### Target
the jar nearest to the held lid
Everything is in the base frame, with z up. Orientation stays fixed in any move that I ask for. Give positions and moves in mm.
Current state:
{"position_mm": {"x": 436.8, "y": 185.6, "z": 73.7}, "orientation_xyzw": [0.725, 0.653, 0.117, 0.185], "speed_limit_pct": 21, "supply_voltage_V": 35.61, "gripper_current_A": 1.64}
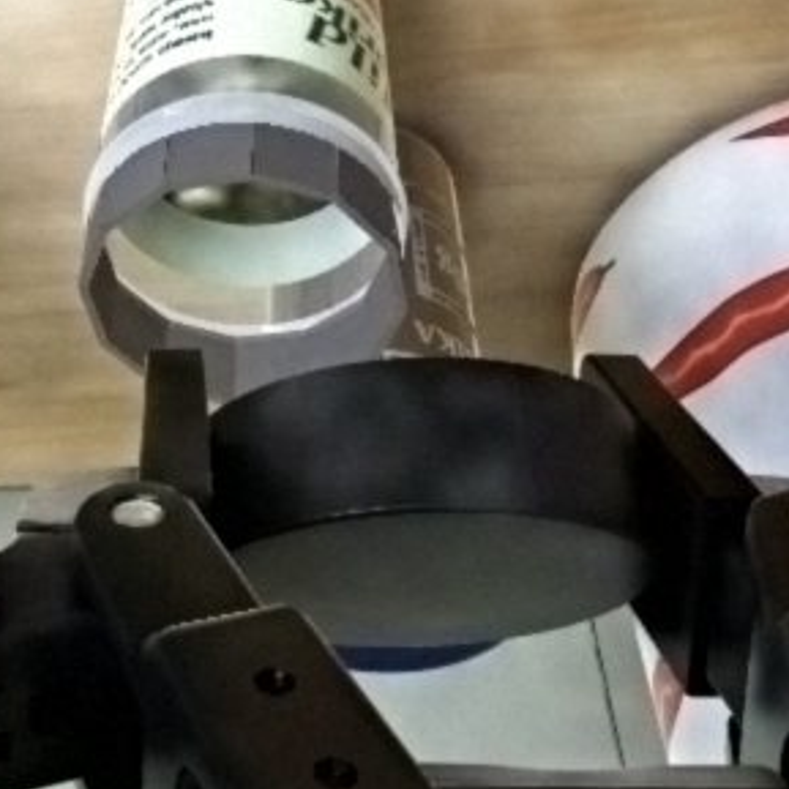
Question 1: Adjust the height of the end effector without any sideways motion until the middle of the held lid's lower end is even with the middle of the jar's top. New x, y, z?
{"x": 436.8, "y": 185.6, "z": 45.9}
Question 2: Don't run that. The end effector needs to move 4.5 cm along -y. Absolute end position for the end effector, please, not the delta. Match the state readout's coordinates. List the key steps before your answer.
Now at {"x": 436.8, "y": 185.6, "z": 73.7}
Move by {"x": 0.0, "y": -45.0, "z": 0.0}
x: 436.8 + 0.0 = 436.8
y: 185.6 - 45.0 = 140.6
z: 73.7 + 0.0 = 73.7
=> {"x": 436.8, "y": 140.6, "z": 73.7}
